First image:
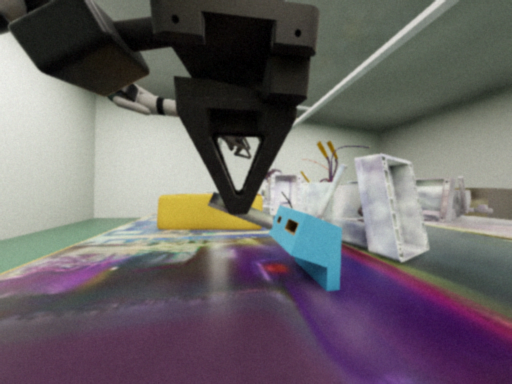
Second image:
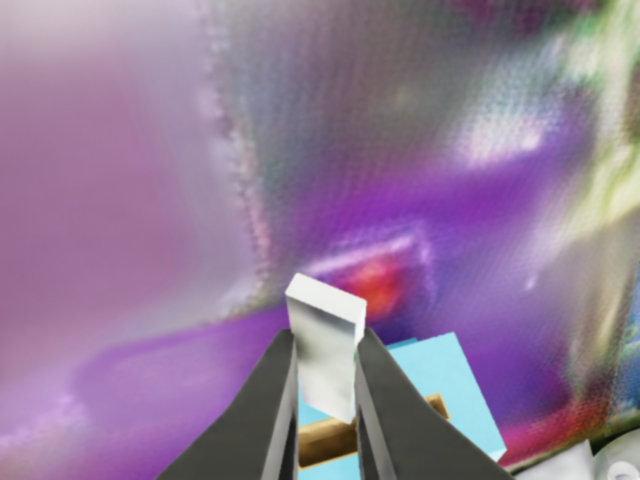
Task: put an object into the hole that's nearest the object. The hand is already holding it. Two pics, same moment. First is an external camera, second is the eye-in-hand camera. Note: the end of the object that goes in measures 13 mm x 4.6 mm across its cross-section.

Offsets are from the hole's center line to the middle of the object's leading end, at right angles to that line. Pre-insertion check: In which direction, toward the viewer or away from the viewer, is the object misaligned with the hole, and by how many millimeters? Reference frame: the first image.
Away from the viewer, 1.8 mm
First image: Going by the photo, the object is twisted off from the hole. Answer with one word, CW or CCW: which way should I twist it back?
CCW
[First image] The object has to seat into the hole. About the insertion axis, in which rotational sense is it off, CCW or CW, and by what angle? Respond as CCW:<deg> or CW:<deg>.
CW:41
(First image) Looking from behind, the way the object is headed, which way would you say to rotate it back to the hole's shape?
Counterclockwise.
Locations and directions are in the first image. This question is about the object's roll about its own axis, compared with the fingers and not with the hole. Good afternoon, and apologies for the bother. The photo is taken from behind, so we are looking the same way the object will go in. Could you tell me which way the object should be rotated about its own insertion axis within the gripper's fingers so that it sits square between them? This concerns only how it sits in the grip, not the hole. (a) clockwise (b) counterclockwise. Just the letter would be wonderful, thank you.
b
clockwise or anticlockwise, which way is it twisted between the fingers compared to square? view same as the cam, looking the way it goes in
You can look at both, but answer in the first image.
clockwise
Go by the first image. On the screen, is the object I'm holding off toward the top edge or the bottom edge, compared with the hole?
bottom
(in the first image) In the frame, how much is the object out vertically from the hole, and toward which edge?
2.9 mm, toward the bottom edge
